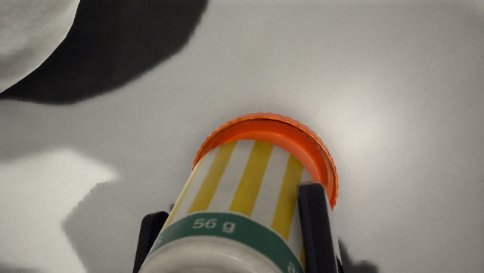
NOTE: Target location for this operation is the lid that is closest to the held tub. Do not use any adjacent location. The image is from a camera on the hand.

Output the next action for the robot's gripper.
Move the held tub 2.7 mm to the right and 5.2 mm toward the viewer. Then slide it straight on.
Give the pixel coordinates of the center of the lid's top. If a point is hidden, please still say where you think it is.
(262,188)
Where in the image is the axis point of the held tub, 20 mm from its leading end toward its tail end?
(240,234)
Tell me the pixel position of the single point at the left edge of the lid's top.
(203,173)
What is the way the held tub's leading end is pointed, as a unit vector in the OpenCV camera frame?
[0.18, -0.30, 0.94]
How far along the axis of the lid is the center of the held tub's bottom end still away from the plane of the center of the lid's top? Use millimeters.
2.4 mm
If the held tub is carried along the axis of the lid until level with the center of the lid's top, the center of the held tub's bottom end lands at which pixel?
(251,199)
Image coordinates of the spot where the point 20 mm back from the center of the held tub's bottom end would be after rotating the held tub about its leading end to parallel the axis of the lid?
(242,235)
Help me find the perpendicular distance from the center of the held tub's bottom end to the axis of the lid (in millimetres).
5.8 mm
